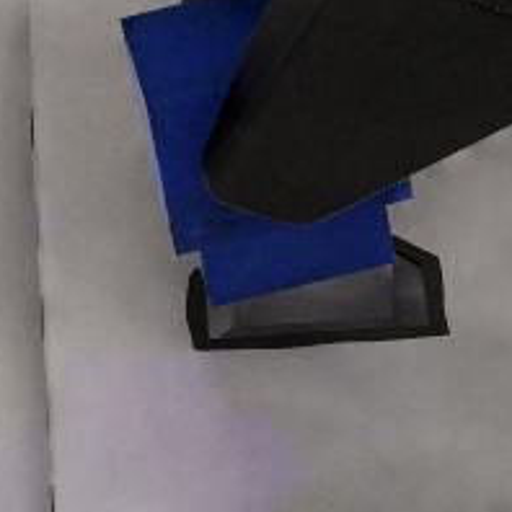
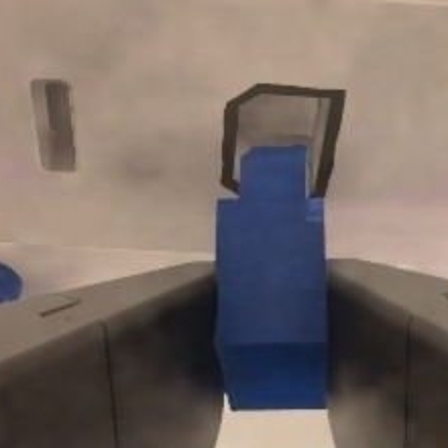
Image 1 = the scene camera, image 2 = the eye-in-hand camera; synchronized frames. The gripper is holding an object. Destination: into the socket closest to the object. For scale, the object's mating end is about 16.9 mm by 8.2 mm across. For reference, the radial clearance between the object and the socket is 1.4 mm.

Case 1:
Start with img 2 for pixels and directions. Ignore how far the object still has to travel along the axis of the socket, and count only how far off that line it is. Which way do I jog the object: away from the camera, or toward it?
toward
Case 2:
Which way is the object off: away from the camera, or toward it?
away
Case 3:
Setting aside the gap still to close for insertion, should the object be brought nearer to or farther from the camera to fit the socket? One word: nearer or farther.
nearer
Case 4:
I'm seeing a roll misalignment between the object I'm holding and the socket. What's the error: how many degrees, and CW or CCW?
7.5° CCW
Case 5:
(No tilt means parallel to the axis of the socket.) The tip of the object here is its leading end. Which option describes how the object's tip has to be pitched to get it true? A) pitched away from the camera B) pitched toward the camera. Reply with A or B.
A
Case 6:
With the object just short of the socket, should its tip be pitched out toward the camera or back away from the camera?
Back away from the camera
